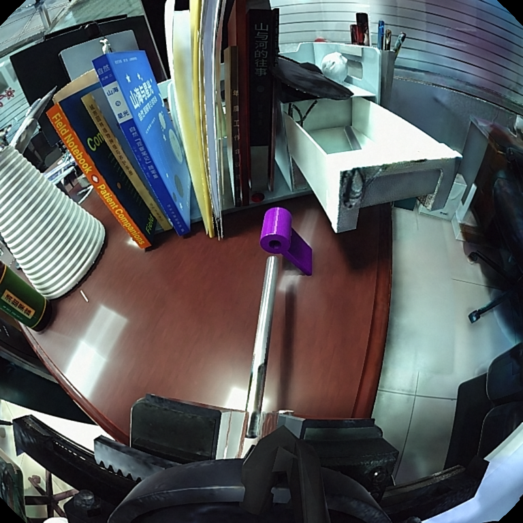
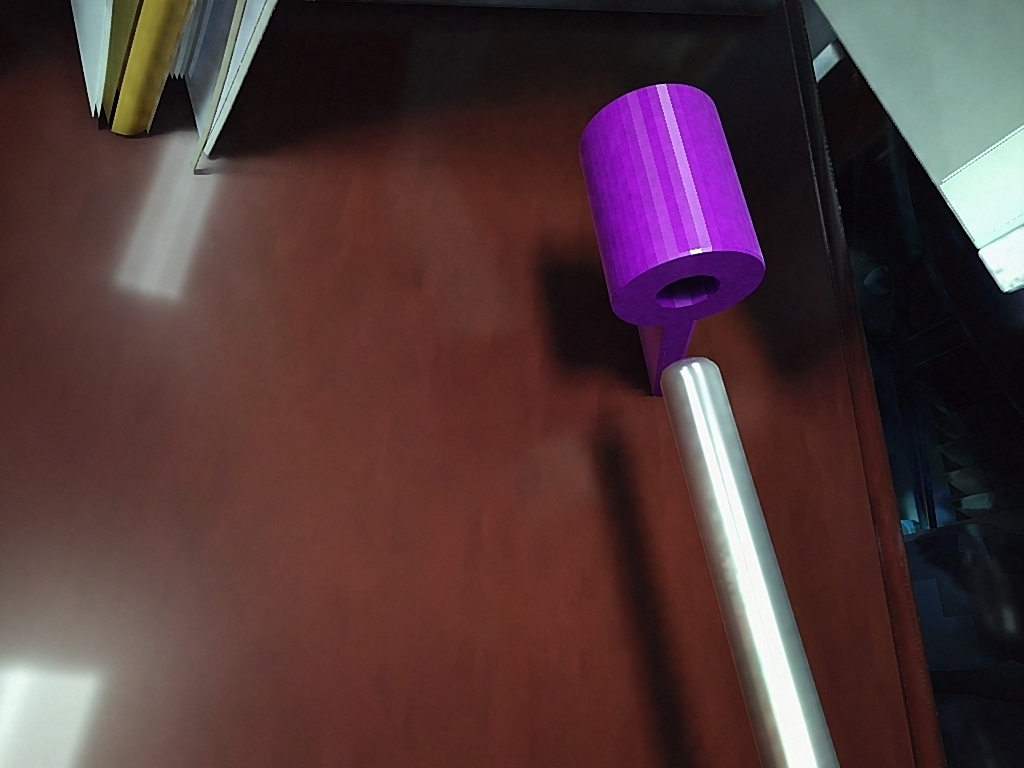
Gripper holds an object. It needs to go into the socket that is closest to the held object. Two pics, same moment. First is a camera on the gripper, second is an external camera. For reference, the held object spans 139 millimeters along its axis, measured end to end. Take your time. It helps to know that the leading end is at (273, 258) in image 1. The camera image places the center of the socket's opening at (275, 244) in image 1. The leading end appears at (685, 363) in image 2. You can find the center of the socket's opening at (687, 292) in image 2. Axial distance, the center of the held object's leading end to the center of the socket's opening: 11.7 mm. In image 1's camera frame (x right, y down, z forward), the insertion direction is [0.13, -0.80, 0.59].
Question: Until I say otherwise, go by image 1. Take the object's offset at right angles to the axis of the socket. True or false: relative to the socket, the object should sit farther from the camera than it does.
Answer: False
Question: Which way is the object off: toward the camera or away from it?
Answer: Away from the camera, 4 mm.
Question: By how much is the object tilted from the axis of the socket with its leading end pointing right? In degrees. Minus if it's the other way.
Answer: 0
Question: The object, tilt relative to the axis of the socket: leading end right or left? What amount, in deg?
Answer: 0°
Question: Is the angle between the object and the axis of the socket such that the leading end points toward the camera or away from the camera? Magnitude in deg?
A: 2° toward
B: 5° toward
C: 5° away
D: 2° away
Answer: D
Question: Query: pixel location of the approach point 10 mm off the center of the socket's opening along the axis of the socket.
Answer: (273, 253)
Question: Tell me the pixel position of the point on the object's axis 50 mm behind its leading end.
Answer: (266, 311)
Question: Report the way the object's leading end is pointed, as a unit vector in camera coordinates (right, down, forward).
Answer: [0.12, -0.78, 0.62]
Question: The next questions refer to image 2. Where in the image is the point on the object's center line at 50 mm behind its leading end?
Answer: (775, 680)
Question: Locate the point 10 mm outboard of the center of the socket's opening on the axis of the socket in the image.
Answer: (701, 344)
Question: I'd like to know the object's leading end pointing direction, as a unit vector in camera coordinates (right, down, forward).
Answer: [-0.16, -0.91, 0.38]
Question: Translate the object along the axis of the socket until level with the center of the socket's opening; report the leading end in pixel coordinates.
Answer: (670, 302)
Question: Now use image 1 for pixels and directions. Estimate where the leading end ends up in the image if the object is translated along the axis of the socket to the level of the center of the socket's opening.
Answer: (274, 247)
